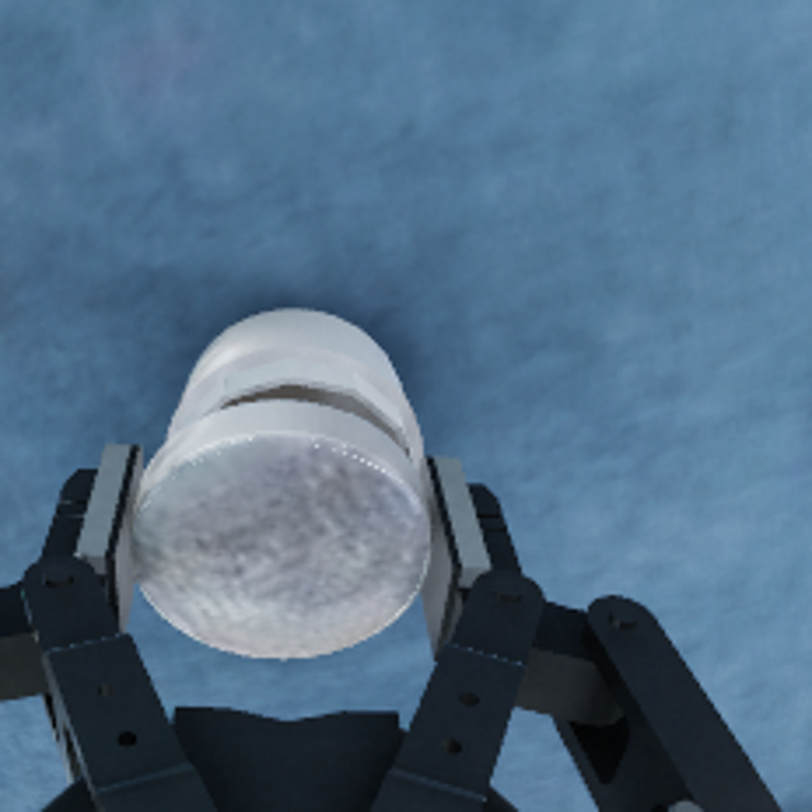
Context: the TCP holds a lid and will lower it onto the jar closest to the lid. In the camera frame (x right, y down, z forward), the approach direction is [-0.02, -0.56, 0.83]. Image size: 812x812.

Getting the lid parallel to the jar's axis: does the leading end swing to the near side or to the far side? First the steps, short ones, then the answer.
If it were straight, the lid would be seen about 37° from end-on
It's seen about 41° from end-on
Its tail end leans 41 - 37 = 4° to the far side, so its leading end points to the near side
Final answer: far side
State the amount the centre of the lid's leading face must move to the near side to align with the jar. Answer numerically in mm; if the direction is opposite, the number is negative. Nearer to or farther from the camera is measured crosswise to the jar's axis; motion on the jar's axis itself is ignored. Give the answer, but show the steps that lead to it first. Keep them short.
Leading end at (280,519), jar at (294,486)
Gap along the axis ≈ 11.9 mm
Pushed straight on, it lands at (280,484)
Its miss has a component of 1.8 px to the near side
Scale that way ≈ 4.06 px/mm
Offset = 1.8 / 4.06 = 0.4 mm
Final answer: -0.4
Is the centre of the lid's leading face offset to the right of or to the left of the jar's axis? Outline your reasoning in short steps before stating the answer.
Leading end at (280,519), jar at (294,486)
Gap along the axis ≈ 11.9 mm
Pushed straight on, it lands at (280,484)
Its miss has a component of 13.3 px left
Scale that way ≈ 4.93 px/mm
Offset = 13.3 / 4.93 = 2.7 mm
Final answer: left
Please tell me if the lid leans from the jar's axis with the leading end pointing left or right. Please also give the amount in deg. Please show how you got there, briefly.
Leading end at (280,519)
10 mm back along its center line: (280,554)
If it were straight, that would be at (280,551)
The difference has a component of 0.0 px right
At about 5.42 px/mm, that's 0.0 / 5.42 = 0.0 mm
Its tail end leans asin(0.0 / 10) = 0° that way
Final answer: 0°
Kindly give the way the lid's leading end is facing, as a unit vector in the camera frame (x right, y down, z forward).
[-0.02, -0.62, 0.78]
